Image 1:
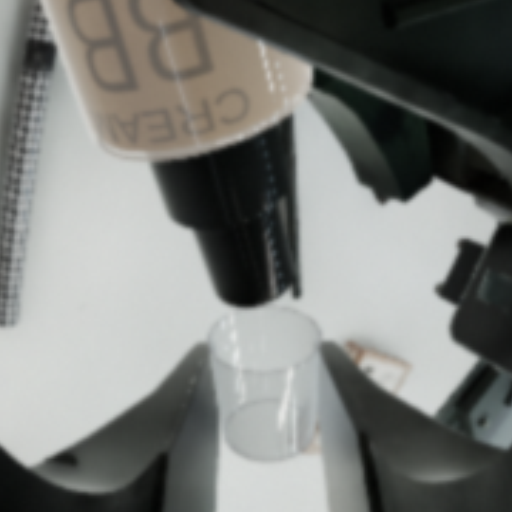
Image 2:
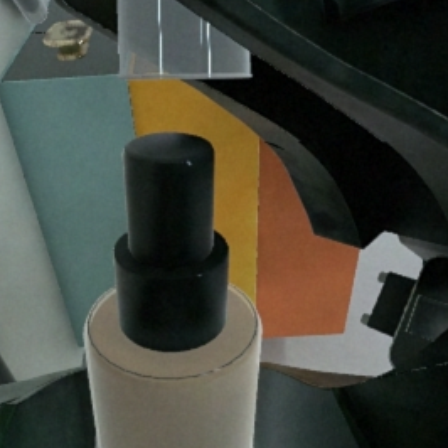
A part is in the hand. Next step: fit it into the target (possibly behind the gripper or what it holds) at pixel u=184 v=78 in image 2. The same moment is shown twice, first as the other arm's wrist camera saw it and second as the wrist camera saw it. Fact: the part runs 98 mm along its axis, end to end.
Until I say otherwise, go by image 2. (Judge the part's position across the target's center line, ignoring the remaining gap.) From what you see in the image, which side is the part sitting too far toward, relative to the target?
The left
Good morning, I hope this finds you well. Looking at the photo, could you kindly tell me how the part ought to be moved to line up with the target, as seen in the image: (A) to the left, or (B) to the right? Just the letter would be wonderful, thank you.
B
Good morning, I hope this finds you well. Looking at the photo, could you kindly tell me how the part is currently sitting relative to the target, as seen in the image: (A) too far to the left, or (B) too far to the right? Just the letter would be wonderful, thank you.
A
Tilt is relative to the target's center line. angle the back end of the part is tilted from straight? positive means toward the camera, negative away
-14°
